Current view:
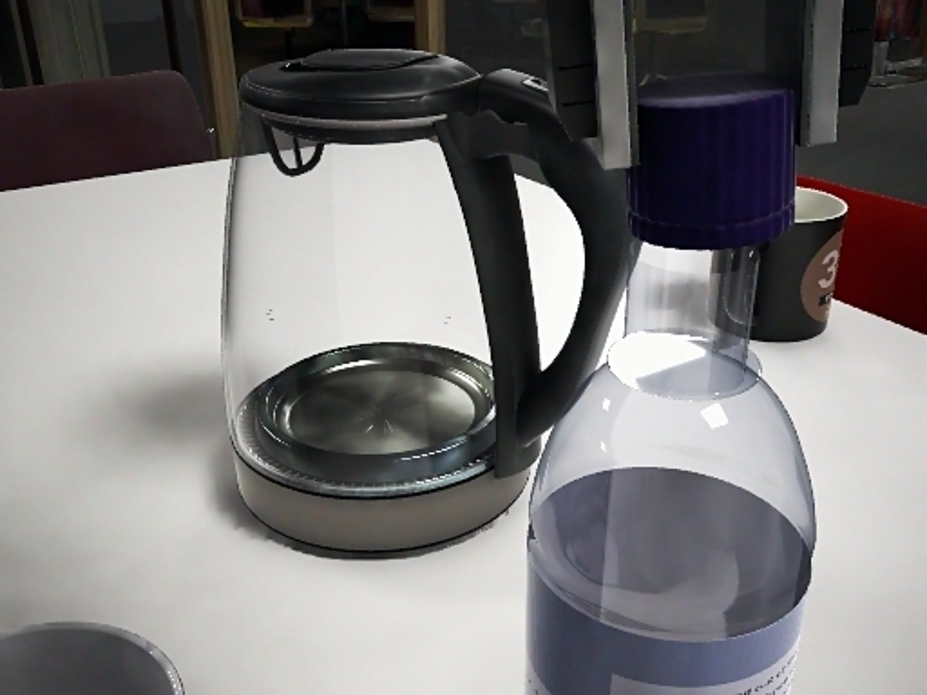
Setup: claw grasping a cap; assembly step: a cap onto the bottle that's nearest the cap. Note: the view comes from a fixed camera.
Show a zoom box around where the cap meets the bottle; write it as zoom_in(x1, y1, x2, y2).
zoom_in(400, 0, 890, 490)
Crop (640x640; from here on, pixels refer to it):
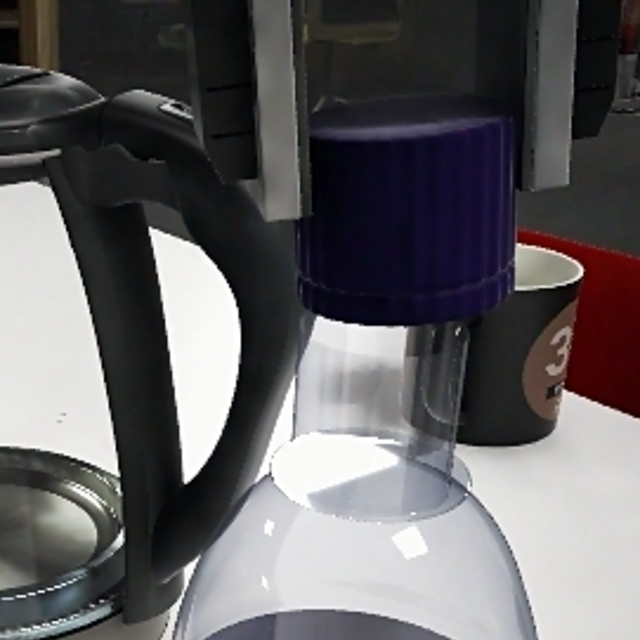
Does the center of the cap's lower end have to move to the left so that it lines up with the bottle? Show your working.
Leading end at (403, 292), bottle at (369, 467)
Gap along the axis ≈ 30.8 mm
Pushed straight on, it lands at (383, 485)
Its miss has a component of 15.8 px to the right
Scale that way ≈ 6.63 px/mm
Offset = 15.8 / 6.63 = 2.4 mm
So: yes
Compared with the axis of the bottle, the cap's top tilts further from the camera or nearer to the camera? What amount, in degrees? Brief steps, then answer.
Leading end at (403, 292)
20 mm back along its center line: (401, 151)
If it were straight, that would be at (418, 149)
The difference has a component of 0.9 px nearer to the camera
At about 1.52 px/mm, that's 0.9 / 1.52 = 0.6 mm
Its top leans asin(0.6 / 20) = 2° that way, so its leading end points further from the camera
So: nearer, 2 degrees
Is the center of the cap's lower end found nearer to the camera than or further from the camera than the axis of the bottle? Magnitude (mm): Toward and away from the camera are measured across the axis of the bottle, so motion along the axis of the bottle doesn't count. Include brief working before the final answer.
Leading end at (403, 292), bottle at (369, 467)
Gap along the axis ≈ 30.8 mm
Pushed straight on, it lands at (383, 485)
Its miss has a component of 15.8 px nearer to the camera
Scale that way ≈ 2.84 px/mm
Offset = 15.8 / 2.84 = 5.6 mm
So: nearer, 5.6 mm
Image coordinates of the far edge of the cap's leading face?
(405, 259)
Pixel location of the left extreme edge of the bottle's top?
(269, 458)
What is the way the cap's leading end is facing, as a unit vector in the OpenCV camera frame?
[0.13, 0.89, 0.43]
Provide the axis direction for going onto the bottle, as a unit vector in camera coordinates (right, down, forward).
[0.02, 0.90, 0.43]
